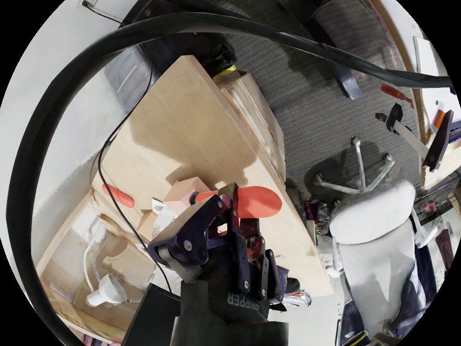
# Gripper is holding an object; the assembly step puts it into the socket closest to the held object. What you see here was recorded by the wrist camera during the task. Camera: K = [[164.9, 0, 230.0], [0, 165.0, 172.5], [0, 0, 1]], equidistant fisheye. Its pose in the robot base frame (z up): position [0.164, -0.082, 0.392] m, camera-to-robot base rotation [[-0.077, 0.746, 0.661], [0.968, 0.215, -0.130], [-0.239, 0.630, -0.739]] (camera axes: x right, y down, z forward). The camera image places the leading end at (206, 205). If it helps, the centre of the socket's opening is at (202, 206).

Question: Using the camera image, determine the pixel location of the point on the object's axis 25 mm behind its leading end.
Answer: (218, 205)
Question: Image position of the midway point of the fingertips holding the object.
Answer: (239, 199)
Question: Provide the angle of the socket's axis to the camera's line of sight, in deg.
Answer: 35
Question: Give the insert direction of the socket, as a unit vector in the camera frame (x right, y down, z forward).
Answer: [-0.71, 0.17, 0.69]
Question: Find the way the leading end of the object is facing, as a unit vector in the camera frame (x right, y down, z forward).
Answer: [-0.70, 0.17, 0.69]
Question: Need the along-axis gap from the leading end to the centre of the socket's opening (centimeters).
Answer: 1.26
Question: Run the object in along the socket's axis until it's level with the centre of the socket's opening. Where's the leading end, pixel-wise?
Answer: (201, 205)
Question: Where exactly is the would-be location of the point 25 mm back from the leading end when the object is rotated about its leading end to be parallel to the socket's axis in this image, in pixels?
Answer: (219, 205)
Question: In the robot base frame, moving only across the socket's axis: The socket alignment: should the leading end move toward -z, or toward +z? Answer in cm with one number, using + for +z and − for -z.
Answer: -0.07
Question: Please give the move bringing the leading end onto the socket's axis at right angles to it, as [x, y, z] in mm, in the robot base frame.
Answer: [1.2, 1.3, -0.7]
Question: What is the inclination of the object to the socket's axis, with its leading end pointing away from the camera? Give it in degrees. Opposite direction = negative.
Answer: 0
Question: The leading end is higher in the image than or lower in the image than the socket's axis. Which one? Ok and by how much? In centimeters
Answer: 0.06 cm higher
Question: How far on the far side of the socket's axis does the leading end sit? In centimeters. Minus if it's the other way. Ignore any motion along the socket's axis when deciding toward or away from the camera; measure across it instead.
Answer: -0.18
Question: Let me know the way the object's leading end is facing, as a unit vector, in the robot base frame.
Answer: [0.64, -0.73, -0.23]
